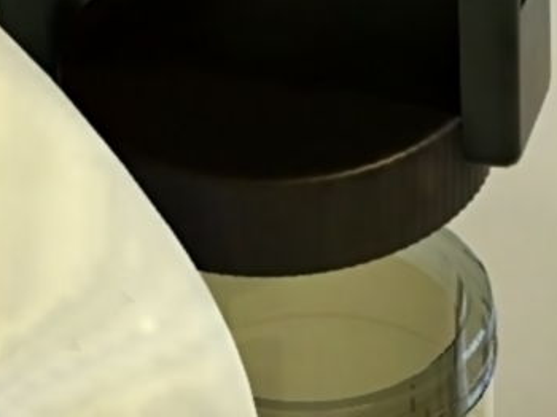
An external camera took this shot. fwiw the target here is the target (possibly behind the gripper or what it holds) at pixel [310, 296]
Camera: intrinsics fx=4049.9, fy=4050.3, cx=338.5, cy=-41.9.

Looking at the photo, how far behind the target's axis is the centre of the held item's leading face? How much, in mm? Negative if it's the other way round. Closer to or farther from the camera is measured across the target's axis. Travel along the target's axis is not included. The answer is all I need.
-10.5

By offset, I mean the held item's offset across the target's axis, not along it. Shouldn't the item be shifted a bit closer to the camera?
No

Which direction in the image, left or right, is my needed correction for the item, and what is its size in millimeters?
Right, 3.4 mm

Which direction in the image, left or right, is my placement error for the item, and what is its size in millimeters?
Left, 3.4 mm

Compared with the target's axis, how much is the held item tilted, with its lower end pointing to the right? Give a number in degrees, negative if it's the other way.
+1

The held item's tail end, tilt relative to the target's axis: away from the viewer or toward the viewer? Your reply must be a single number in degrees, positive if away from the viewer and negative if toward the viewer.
0
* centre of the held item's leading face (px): [277, 143]
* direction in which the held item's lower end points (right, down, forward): [0.03, 0.83, 0.55]
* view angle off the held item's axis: 54 degrees
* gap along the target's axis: 30.9 mm
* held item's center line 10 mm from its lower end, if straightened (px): [275, 73]
